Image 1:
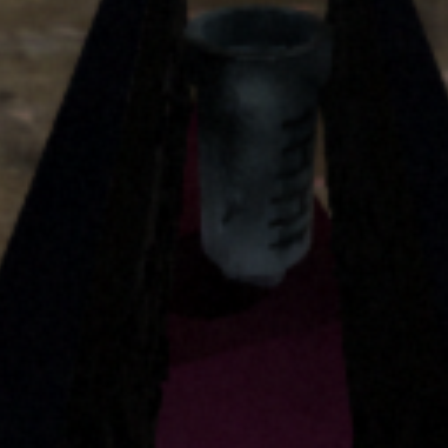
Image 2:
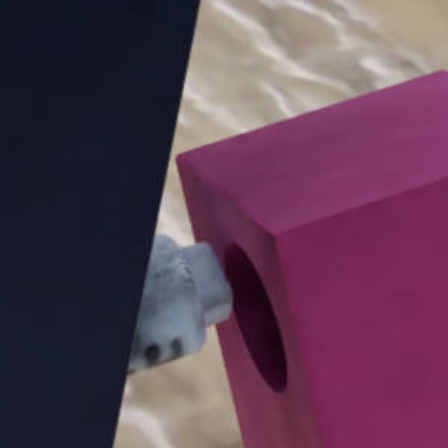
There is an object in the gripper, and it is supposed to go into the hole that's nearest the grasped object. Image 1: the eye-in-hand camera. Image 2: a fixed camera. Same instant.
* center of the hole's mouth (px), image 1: (213, 269)
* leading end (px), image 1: (256, 269)
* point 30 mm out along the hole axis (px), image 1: (206, 61)
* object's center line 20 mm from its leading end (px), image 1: (257, 132)
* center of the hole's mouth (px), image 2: (254, 317)
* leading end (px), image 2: (220, 278)
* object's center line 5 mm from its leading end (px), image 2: (178, 292)
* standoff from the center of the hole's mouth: 1.5 mm
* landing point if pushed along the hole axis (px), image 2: (233, 274)
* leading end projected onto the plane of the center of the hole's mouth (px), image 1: (256, 278)

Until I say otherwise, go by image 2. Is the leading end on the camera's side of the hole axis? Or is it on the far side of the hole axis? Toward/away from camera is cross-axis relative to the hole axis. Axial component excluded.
far side

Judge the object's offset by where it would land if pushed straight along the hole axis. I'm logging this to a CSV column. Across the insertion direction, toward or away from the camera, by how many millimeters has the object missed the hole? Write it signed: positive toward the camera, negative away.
-3.1

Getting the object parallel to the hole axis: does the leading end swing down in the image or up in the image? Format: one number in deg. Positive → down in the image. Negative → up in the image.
0

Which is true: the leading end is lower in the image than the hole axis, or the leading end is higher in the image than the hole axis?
higher

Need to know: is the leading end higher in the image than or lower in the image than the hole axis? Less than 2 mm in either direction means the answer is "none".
higher

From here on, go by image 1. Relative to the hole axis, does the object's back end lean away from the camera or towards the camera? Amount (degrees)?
0°

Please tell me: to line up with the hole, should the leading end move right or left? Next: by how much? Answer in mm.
5.6 mm left

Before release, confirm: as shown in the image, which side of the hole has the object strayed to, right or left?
Right
